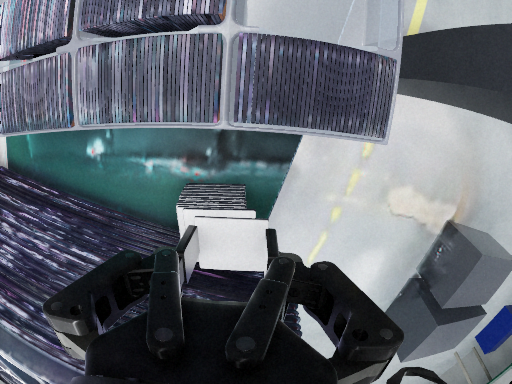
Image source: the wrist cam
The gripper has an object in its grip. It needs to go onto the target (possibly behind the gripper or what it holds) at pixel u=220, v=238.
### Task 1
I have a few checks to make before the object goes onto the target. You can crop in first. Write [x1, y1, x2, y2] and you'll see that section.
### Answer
[150, 170, 300, 320]
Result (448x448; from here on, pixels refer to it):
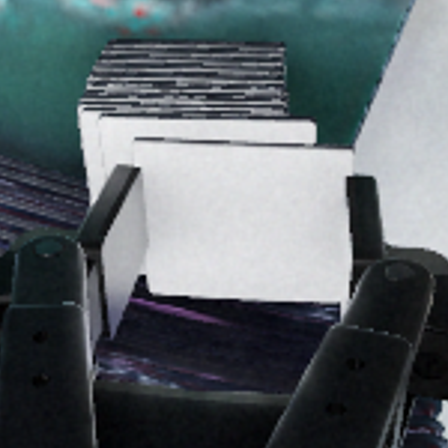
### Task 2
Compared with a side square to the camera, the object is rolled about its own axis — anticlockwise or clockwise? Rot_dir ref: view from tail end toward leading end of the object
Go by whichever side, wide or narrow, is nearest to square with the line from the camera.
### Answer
anticlockwise
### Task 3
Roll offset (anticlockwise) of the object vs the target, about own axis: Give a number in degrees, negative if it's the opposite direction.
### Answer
-1.1
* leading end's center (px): (243, 223)
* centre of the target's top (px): (209, 205)
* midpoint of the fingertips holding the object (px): (244, 206)
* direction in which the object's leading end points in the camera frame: [0.00, -0.45, 0.89]
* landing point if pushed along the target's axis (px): (244, 219)
